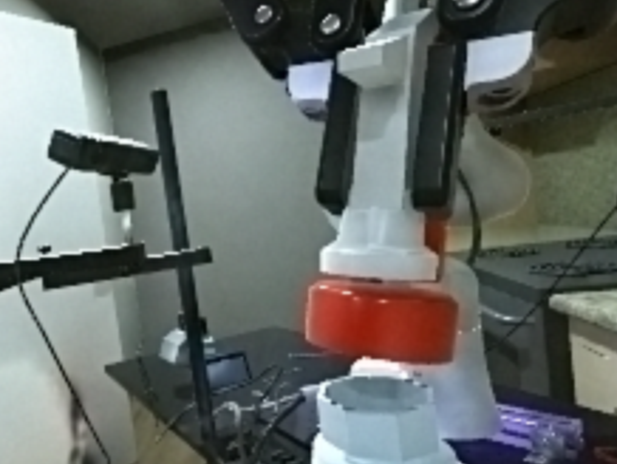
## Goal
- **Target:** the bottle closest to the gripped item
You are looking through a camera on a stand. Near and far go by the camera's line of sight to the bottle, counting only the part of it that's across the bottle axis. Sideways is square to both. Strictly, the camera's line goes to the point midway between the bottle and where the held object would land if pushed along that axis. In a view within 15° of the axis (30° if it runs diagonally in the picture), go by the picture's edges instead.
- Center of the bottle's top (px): (373, 392)
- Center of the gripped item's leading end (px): (375, 346)
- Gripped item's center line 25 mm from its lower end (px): (383, 248)
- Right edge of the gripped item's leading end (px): (453, 357)
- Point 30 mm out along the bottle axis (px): (360, 276)
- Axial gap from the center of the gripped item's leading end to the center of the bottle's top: 11.7 mm
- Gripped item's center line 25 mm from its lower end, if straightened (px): (363, 249)
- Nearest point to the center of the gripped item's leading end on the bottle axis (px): (368, 347)
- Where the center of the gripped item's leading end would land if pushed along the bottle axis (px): (380, 390)
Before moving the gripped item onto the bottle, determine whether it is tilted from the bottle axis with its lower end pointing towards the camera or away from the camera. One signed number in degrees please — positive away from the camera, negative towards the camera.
-6
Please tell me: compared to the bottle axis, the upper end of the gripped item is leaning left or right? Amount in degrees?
10° right
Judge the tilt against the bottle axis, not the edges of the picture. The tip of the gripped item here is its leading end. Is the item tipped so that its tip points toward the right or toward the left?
Its tip points toward the left.
